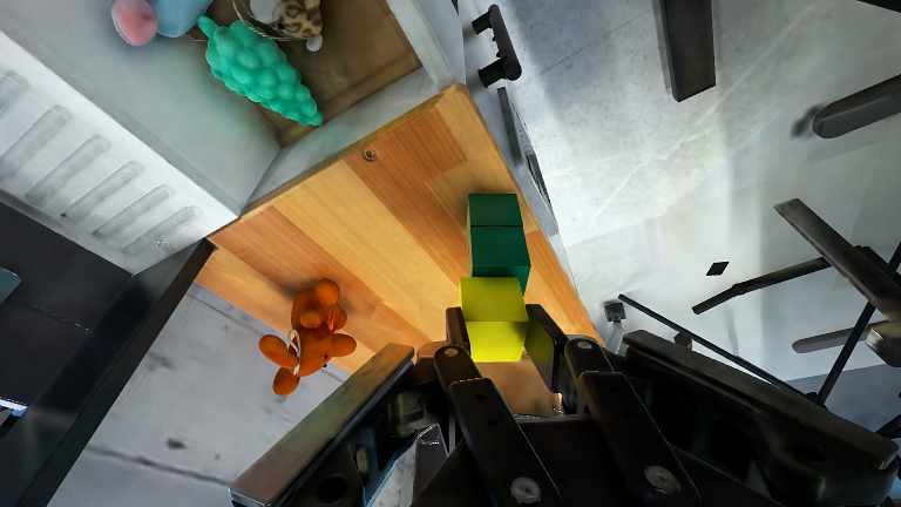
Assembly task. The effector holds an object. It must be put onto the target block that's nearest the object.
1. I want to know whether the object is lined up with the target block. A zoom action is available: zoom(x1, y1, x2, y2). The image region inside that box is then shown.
zoom(410, 210, 560, 360)
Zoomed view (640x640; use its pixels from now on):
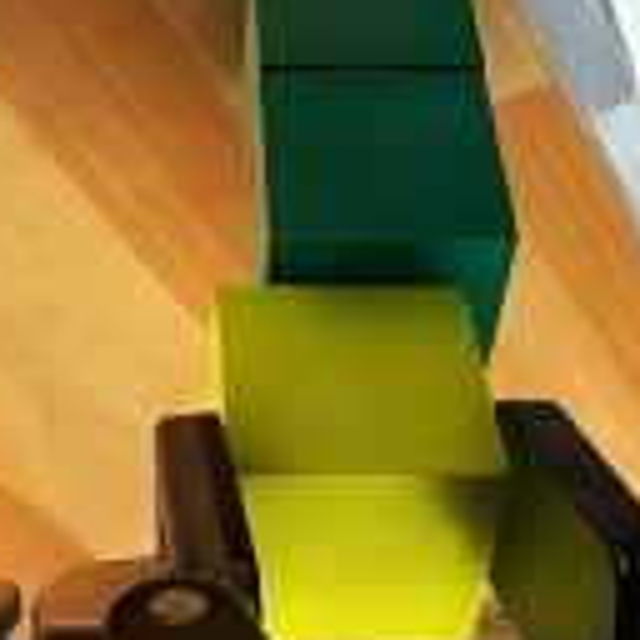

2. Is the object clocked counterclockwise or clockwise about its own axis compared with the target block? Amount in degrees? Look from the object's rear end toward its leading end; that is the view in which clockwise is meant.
2° clockwise

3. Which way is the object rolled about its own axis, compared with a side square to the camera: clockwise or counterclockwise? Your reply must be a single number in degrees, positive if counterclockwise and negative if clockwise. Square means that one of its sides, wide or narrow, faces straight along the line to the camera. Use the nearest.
-11

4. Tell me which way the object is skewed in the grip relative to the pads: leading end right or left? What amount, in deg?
3° right

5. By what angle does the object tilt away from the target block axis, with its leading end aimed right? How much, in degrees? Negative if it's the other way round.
-3

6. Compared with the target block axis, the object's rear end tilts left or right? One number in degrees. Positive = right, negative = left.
3

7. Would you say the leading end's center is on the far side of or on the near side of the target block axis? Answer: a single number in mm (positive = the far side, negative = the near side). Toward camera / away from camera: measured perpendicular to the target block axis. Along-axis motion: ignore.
4.3

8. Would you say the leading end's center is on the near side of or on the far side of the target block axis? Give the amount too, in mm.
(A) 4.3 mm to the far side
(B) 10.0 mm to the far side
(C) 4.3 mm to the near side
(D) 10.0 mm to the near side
A

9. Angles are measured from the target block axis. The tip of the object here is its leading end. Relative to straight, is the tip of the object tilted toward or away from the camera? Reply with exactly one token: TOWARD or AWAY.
AWAY

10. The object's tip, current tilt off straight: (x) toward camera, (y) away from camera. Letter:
y

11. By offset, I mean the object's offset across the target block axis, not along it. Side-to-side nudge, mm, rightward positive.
7.2 mm

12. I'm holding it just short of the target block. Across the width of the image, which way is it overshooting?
To the left.
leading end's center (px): (328, 374)
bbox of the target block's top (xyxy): [256, 237, 522, 391]
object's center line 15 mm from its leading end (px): (342, 465)
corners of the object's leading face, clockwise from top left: (214, 283), (463, 285), (431, 455), (203, 455)
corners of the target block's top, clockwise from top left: (267, 237), (522, 238), (484, 391), (256, 391)
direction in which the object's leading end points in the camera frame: [-0.03, -0.60, 0.80]
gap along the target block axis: 4.2 mm
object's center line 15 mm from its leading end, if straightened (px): (337, 478)
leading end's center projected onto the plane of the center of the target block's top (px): (325, 346)
